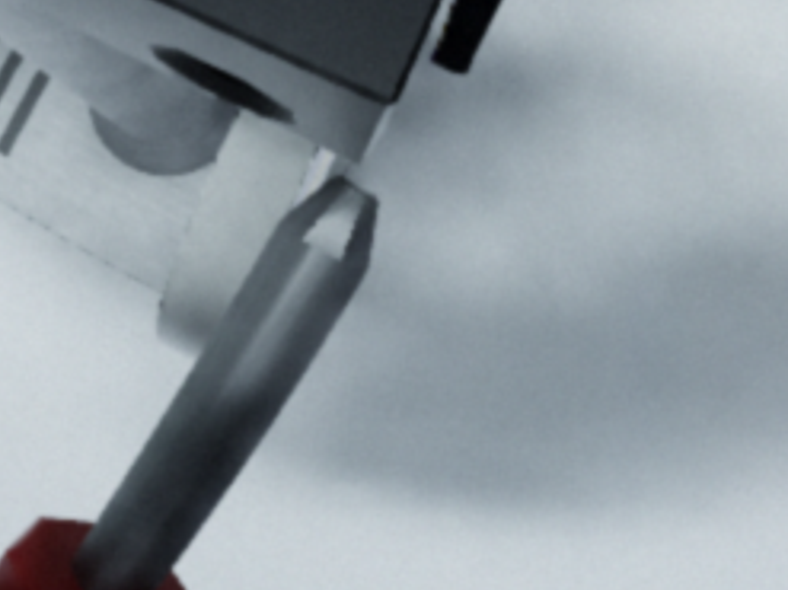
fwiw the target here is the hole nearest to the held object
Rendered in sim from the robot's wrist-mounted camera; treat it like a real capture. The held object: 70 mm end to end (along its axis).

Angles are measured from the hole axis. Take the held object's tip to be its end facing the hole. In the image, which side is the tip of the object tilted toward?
Right

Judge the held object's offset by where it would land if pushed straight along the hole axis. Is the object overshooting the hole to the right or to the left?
right

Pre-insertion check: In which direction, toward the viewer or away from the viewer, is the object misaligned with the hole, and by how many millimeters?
Away from the viewer, 3.7 mm

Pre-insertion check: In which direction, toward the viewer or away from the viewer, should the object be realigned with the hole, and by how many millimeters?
Toward the viewer, 3.7 mm

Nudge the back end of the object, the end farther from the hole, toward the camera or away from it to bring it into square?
Toward the camera
